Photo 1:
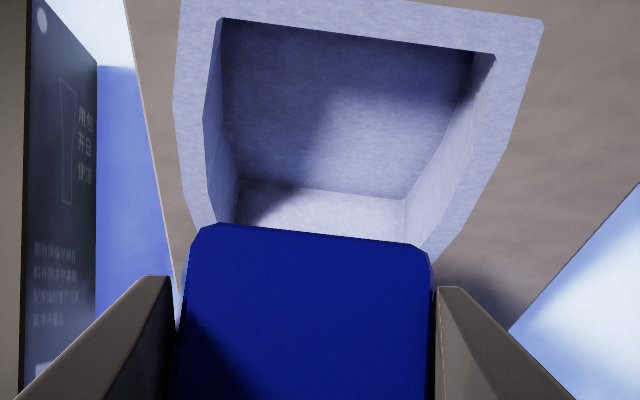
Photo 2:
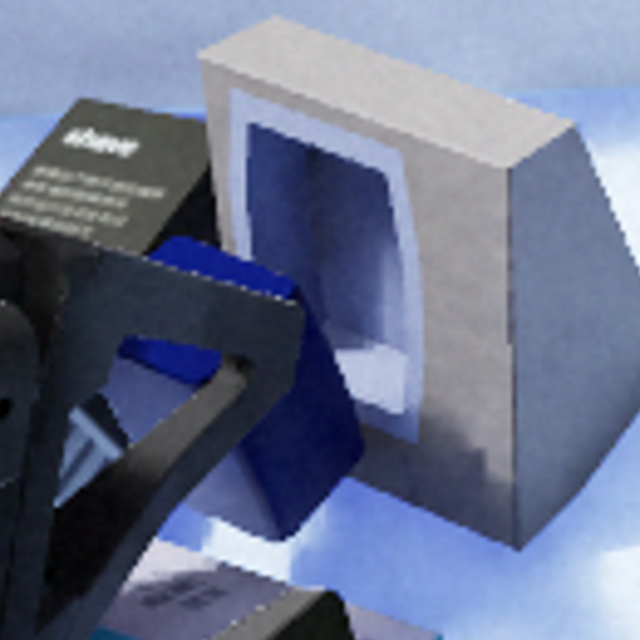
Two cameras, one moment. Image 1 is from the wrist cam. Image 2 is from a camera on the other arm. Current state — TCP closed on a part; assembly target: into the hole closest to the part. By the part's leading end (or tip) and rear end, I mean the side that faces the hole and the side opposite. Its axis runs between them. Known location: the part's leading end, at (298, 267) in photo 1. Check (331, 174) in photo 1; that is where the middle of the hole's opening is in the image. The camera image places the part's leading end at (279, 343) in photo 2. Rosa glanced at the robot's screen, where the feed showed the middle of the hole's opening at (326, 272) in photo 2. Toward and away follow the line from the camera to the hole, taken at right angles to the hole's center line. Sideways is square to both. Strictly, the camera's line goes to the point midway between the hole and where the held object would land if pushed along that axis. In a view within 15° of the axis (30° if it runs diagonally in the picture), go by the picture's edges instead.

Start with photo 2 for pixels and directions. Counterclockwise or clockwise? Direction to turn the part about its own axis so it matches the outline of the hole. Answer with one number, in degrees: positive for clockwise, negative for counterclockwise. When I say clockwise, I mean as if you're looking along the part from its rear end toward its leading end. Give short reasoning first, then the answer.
Across its leading end, its midline runs from (211, 315) to (347, 371)
Matched to the hole, that would run from (212, 317) to (347, 370)
So it's rolled about 2° clockwise
So: -2
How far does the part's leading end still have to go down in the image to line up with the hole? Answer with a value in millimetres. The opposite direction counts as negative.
-5.8
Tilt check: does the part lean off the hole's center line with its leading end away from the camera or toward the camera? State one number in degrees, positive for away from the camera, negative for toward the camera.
-11
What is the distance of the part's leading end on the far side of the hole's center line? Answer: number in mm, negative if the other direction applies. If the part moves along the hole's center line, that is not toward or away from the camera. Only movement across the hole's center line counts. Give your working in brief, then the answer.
Photo 2: leading end at (279, 343), hole at (326, 272)
Photo 1: leading end at (298, 267), hole at (331, 174)
Let g be the gap along the axis, d the offset away from photo 2's camera, and s the offset downward in photo 2
s ≈ 5.8 mm
In photo 2 it looks 13.2 mm out along the axis: 0.82 g + 0.57 d - 0.01 s = 13.2
In photo 1 it looks -3.3 mm across the axis (right is positive): -0.74 d + 0.67 s = -3.3
Solving: g = 9.4 mm, d = 9.7 mm
So: 9.7
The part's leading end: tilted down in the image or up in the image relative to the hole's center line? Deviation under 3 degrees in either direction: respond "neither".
Up
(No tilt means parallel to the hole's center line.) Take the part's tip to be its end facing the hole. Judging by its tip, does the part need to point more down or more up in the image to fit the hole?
down
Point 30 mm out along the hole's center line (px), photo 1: (310, 388)
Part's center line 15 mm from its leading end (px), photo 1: (288, 374)
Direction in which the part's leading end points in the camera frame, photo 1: [0.09, -0.96, 0.26]
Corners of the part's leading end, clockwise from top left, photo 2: (168, 226), (312, 284), (379, 450), (249, 395)
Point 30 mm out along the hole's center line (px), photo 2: (189, 362)
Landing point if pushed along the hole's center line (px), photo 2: (319, 316)
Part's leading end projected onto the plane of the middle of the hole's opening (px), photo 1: (305, 211)
